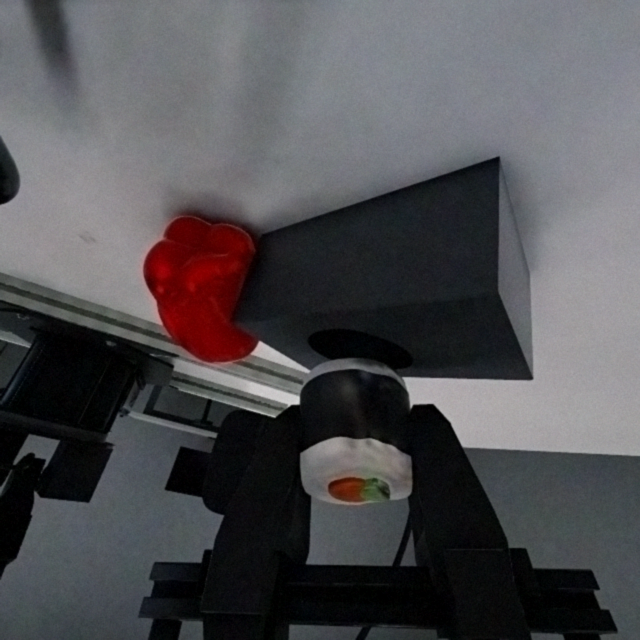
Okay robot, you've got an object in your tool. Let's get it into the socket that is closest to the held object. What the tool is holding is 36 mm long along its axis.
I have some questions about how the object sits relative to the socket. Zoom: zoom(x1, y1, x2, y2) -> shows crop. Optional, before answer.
zoom(220, 300, 480, 560)
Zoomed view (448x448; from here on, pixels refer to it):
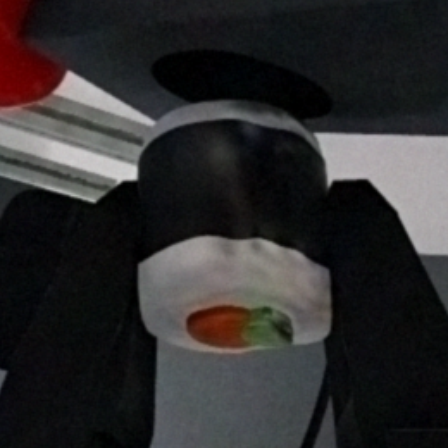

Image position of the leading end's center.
(230, 146)

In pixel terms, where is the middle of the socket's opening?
(241, 89)

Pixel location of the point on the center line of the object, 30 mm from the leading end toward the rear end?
(237, 303)

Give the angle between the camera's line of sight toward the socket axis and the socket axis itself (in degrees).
70.2°

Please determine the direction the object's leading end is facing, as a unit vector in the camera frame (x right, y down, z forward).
[0.03, -0.72, 0.70]

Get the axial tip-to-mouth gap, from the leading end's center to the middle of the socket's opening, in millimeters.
12.3 mm

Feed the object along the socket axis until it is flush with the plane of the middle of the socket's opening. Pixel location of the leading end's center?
(241, 89)

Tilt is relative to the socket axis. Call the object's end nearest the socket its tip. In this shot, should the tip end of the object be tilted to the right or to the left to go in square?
It should be tilted to the right.

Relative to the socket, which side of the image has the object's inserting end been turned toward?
Left

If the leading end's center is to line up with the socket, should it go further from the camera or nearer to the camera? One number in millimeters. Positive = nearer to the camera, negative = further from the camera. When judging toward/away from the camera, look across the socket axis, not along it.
-0.5

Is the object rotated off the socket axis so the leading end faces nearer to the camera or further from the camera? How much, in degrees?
further, 19.7°

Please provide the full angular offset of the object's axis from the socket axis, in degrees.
22.5°
